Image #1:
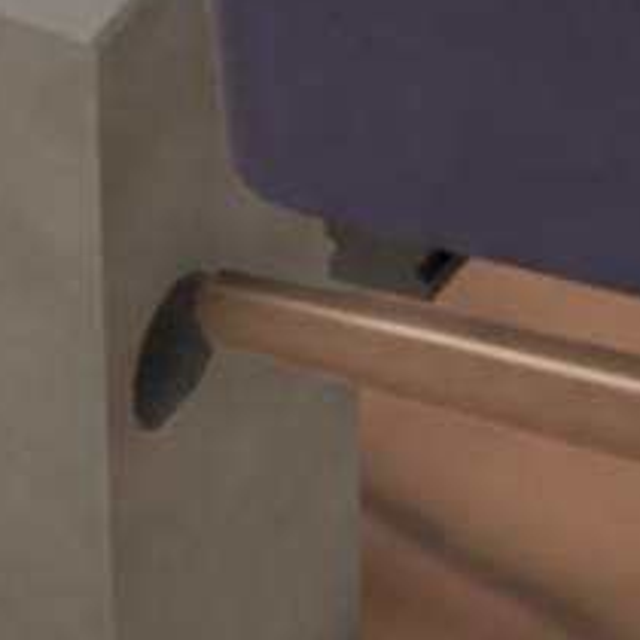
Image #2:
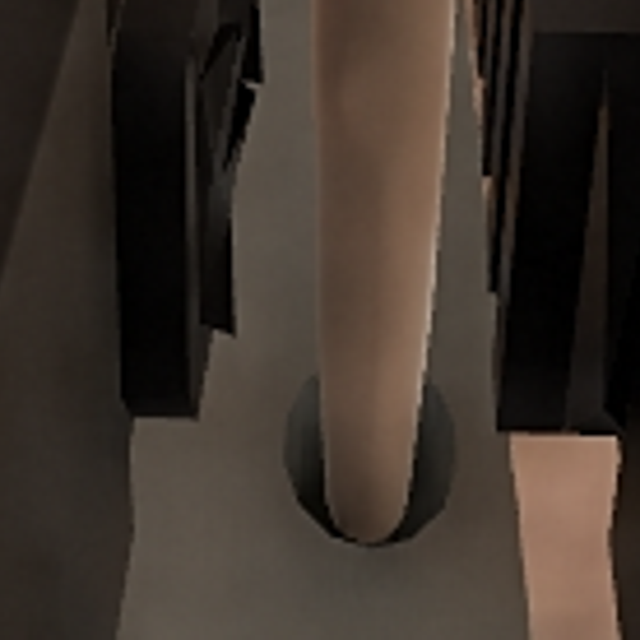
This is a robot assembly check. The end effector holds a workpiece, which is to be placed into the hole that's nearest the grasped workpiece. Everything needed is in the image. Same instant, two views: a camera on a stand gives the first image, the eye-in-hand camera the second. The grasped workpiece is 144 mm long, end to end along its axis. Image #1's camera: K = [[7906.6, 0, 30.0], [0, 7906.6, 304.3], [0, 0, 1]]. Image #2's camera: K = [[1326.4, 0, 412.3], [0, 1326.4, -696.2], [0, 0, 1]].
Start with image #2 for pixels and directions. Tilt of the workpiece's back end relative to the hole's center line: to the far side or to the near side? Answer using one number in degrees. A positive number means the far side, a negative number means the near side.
-7

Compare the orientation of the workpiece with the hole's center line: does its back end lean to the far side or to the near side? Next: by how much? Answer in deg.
Near side, 7 degrees

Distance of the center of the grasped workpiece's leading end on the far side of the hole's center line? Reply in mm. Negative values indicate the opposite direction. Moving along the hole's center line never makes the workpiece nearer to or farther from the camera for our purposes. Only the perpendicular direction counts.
-5.4

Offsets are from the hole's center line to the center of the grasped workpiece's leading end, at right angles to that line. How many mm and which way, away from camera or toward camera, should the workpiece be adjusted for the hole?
5.4 mm away from the camera.
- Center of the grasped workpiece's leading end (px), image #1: (202, 302)
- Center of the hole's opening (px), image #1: (177, 348)
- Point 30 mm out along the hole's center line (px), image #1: (525, 478)
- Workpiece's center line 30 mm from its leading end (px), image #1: (555, 389)
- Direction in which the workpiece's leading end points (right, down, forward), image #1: [-0.86, -0.21, 0.47]
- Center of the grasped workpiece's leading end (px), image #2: (366, 503)
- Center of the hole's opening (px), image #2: (369, 445)
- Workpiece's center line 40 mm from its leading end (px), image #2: (380, 76)
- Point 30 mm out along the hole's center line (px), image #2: (387, 104)
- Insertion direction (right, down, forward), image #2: [-0.05, 0.97, 0.23]
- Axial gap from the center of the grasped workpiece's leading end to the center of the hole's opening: 2.2 mm
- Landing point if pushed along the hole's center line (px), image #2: (365, 527)
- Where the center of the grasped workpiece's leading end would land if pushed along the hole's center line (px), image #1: (178, 292)

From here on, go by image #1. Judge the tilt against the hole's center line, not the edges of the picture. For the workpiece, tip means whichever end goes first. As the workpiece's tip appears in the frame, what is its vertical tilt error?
Tip tilted down

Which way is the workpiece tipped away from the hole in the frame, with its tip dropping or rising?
dropping
